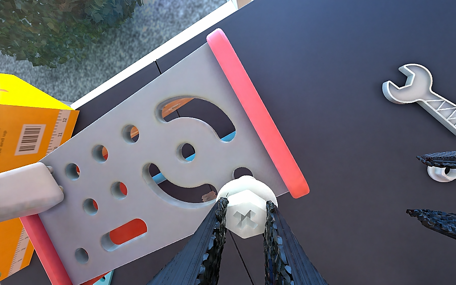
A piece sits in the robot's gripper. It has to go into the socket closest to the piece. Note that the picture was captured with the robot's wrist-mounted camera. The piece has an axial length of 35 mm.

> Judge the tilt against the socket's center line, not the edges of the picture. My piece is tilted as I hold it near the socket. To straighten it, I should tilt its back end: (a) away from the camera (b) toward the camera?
b

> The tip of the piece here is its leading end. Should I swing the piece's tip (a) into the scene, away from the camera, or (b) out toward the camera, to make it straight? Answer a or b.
a

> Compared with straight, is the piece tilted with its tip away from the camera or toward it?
It's tilted with its tip toward the camera.

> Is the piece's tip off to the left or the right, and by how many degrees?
The left, 7°

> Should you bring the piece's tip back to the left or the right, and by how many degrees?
The right, 7°

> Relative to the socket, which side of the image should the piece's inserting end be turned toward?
Right

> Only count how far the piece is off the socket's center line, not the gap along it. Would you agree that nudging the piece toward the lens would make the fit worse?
No

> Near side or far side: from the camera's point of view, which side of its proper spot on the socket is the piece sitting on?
Far side

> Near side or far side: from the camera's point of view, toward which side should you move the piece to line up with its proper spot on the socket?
Near side

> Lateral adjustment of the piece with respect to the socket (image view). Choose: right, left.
Left

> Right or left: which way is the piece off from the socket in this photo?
It's off to the right.
